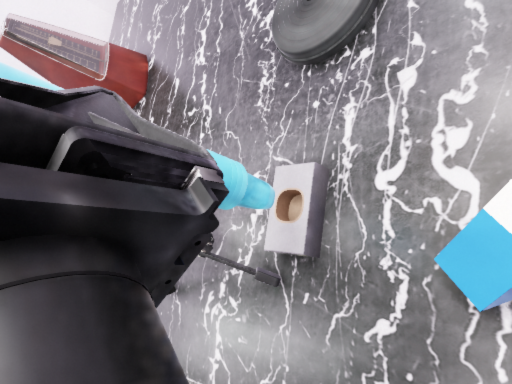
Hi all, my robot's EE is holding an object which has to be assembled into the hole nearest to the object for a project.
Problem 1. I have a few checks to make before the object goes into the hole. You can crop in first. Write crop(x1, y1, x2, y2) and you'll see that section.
crop(200, 150, 340, 290)
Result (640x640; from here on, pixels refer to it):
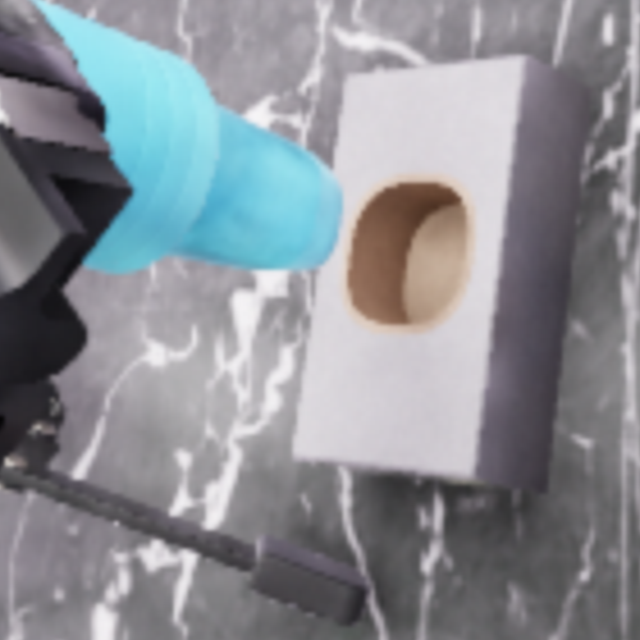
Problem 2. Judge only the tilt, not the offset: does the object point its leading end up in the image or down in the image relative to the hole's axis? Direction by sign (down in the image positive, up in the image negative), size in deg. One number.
0
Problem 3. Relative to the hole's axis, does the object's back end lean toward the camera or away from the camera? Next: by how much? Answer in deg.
Toward, 1°
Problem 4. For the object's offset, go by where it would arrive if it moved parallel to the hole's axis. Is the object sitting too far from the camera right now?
No
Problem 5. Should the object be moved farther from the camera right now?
Yes
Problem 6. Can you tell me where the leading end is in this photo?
(310, 221)
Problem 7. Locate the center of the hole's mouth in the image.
(406, 252)
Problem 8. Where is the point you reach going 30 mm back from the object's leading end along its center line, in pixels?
(172, 174)
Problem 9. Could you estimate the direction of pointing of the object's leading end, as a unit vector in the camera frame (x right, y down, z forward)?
[0.69, 0.24, 0.69]
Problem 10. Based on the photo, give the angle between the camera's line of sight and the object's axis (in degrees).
44°
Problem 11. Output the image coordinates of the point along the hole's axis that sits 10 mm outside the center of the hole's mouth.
(369, 240)
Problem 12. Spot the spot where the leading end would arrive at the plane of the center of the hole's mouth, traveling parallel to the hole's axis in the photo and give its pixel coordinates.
(441, 266)
